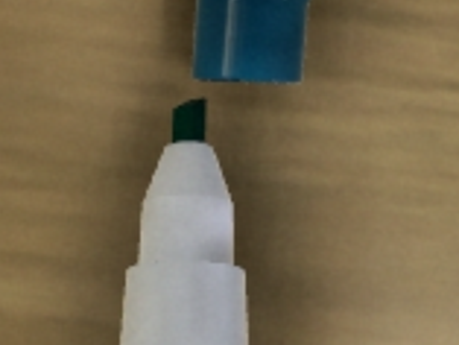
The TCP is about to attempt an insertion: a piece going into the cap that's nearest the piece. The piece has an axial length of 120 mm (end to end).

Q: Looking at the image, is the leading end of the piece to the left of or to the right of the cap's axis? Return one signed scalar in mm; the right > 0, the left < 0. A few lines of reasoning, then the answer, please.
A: Leading end at [192, 95], cap at [246, 81]
Gap along the axis ≈ 2.1 mm
Pushed straight in, it lands at [193, 79]
Its miss has a component of 52.5 px to the left
Scale that way ≈ 7.52 px/mm
Offset = 52.5 / 7.52 = 7.0 mm
Answer: -7.0
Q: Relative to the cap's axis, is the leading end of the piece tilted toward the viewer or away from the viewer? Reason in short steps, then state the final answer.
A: If it were straight, the piece would be seen about 90° from end-on
It's seen about 71° from end-on
Its tail end leans 90 - 71 = 19° toward the viewer, so its leading end points away from the viewer
Answer: Away
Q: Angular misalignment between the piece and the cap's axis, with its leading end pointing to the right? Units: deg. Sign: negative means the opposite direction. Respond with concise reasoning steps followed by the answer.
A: Leading end at [192, 95]
30 mm back along its center line: [187, 313]
If it were straight, that would be at [178, 313]
The difference has a component of 9.5 px to the right
At about 7.34 px/mm, that's 9.5 / 7.34 = 1.3 mm
Its tail end leans asin(1.3 / 30) = 2° that way, so its leading end points to the left
Answer: -2
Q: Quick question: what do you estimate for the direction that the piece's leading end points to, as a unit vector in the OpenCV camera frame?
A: [0.04, -0.99, 0.10]
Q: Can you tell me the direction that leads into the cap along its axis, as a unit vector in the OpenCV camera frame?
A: [0.03, -0.97, -0.22]
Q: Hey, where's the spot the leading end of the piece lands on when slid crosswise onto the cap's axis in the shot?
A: [245, 97]
